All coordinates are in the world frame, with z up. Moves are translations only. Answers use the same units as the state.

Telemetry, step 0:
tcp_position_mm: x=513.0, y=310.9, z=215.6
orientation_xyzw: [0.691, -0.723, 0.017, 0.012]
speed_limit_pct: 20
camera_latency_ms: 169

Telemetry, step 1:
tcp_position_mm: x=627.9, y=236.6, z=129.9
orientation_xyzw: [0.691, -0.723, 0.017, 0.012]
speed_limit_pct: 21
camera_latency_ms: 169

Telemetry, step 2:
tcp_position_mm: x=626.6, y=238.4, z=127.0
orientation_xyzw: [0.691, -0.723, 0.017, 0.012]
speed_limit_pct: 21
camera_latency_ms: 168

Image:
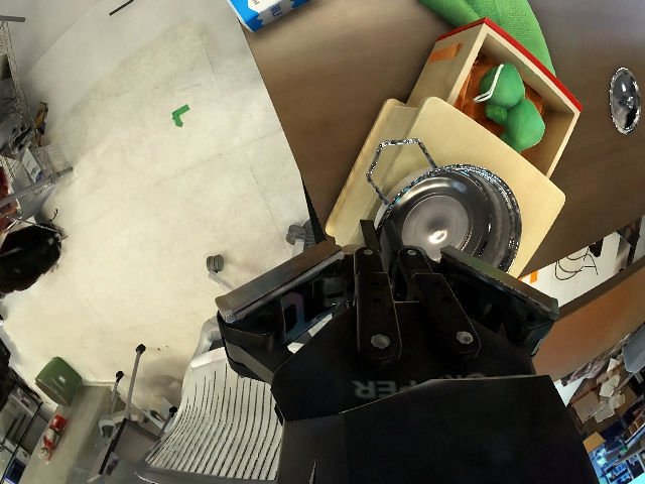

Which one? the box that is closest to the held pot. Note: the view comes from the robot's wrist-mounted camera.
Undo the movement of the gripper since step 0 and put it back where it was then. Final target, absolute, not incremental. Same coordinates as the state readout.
x=513.0, y=310.9, z=215.6
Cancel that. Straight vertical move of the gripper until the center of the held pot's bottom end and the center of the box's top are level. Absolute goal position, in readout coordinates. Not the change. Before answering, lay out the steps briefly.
Now at x=626.6, y=238.4, z=127.0
Move by x=0.0, y=0.0, z=-2.7
x: 626.6 + 0.0 = 626.6
y: 238.4 + 0.0 = 238.4
z: 127.0 - 2.7 = 124.3
Answer: x=626.6, y=238.4, z=124.3
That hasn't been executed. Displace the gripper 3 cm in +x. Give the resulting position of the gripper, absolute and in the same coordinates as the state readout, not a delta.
x=656.6, y=238.4, z=127.0
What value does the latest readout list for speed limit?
21%
